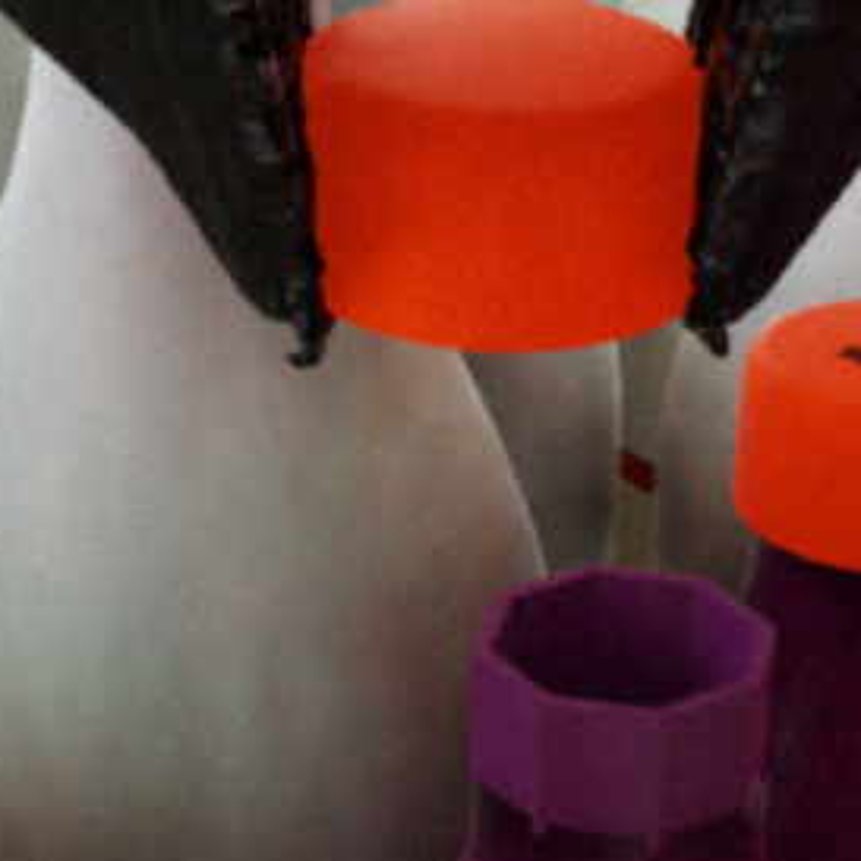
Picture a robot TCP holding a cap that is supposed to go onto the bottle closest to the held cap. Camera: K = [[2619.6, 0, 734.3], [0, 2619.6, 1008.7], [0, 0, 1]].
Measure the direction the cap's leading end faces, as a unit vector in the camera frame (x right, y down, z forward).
[-0.05, 0.79, 0.61]
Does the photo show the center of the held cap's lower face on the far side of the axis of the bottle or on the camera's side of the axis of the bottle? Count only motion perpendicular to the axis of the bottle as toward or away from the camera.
far side
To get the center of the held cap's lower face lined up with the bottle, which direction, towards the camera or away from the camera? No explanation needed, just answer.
towards
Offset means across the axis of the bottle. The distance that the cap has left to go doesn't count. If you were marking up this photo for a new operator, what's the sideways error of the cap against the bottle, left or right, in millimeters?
Left, 10 mm
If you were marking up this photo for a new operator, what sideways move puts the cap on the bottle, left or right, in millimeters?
Right, 10 mm
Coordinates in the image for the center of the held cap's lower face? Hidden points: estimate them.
(503, 267)
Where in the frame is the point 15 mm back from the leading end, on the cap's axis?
(502, 60)
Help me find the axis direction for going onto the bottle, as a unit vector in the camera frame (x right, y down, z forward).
[-0.06, 0.79, 0.61]
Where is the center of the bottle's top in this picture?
(625, 637)
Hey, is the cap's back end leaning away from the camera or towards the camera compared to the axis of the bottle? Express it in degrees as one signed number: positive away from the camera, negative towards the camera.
0
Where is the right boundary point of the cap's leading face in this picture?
(708, 273)
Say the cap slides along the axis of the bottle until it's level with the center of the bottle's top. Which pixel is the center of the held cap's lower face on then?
(501, 624)
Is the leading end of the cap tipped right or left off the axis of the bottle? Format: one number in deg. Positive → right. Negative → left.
1
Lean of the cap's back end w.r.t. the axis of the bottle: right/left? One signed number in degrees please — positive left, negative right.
1
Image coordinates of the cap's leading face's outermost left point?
(296, 260)
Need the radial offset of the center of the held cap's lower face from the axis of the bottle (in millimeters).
10 mm
